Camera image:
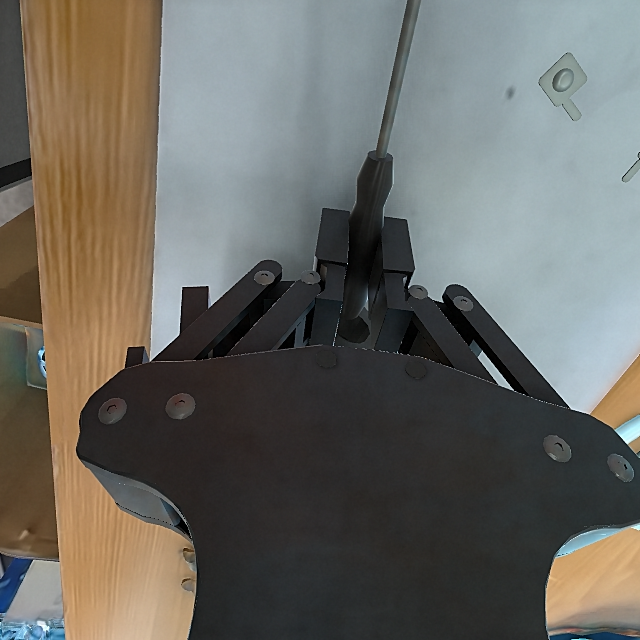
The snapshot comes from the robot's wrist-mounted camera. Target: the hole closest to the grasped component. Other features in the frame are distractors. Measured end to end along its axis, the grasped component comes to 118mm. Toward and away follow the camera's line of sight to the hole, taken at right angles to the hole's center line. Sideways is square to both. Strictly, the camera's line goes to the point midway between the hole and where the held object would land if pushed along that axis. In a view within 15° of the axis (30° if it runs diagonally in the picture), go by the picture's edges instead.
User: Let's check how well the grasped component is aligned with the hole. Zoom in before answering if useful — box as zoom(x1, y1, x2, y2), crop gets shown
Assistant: zoom(280, 200, 440, 360)
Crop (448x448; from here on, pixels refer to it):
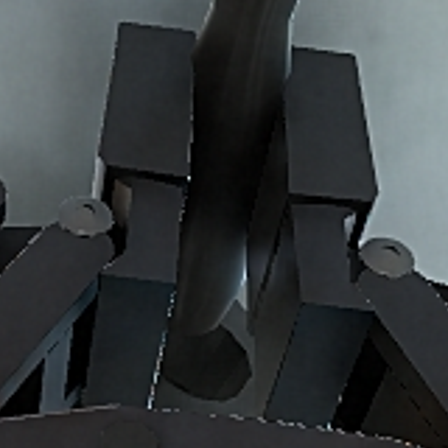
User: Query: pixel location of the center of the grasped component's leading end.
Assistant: (185, 316)
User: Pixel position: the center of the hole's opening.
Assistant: (198, 354)
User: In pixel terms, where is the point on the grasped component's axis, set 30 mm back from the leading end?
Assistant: (235, 86)
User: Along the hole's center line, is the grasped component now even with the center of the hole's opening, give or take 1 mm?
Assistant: Yes
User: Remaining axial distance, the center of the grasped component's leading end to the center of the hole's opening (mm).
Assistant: 0.7 mm
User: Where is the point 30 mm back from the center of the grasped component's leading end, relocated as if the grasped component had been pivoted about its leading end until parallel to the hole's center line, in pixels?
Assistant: (314, 108)
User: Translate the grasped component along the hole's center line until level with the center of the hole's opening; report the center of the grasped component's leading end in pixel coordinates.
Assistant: (182, 320)
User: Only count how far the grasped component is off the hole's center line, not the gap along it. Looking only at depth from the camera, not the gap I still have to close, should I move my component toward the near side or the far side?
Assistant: Toward the near side.
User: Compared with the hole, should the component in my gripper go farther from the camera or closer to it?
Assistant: It should go closer to the camera.
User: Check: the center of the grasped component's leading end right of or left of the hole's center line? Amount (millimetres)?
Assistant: Left, 3.5 mm
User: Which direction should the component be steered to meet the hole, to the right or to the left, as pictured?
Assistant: It should be steered to the right.
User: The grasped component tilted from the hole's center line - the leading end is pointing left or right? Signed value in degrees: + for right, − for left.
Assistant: +14
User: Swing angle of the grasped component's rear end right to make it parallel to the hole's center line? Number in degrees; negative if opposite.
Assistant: +14
